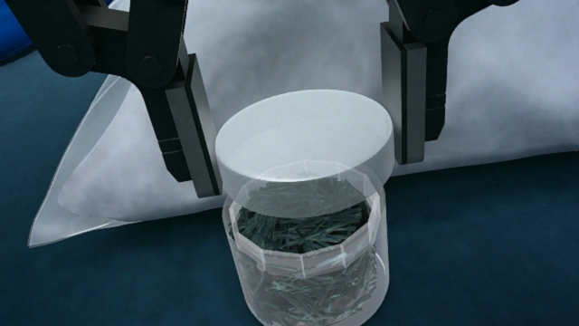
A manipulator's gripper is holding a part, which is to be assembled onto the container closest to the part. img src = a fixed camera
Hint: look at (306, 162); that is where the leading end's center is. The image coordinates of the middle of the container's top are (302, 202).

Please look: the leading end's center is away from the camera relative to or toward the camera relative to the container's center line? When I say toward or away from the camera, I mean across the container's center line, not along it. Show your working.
Leading end at (306, 162), container at (302, 202)
Gap along the axis ≈ 10.7 mm
Pushed straight on, it lands at (310, 188)
Its miss has a component of 12.5 px away from the camera
Scale that way ≈ 1.93 px/mm
Offset = 12.5 / 1.93 = 6.5 mm
So: away
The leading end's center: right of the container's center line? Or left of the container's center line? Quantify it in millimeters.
3.2 mm right
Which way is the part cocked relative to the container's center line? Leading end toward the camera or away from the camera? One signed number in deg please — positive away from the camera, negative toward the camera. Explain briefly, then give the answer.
If it were straight, the part would be seen about 56° from end-on
It's seen about 57° from end-on
Its upper end leans 57 - 56 = 1° away from the camera, so its leading end points toward the camera
So: -1
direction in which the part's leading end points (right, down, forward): [0.14, 0.82, 0.55]
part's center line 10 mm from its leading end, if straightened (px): (302, 135)
